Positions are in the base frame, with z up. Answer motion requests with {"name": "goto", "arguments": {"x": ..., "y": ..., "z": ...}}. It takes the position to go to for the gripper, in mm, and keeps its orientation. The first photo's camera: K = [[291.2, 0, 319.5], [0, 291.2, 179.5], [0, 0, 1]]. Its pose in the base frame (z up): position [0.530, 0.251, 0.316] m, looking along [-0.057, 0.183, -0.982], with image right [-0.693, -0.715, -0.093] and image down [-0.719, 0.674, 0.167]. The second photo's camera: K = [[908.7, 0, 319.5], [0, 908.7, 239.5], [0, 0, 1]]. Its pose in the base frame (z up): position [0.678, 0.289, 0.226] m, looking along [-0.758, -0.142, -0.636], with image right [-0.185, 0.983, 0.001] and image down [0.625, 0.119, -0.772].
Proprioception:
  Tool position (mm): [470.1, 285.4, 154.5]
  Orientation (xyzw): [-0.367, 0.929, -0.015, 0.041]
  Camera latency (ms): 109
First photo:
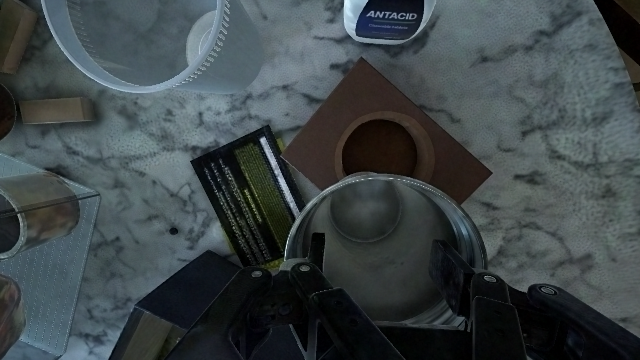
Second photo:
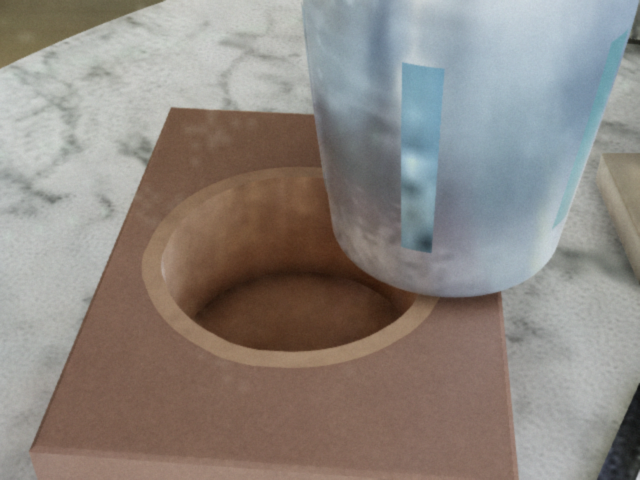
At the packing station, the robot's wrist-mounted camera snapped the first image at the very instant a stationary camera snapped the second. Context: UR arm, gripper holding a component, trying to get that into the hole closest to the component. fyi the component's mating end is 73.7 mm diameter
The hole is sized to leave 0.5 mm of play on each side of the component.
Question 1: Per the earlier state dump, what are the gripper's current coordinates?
[470.1, 285.4, 154.5]
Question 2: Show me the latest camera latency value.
109 ms
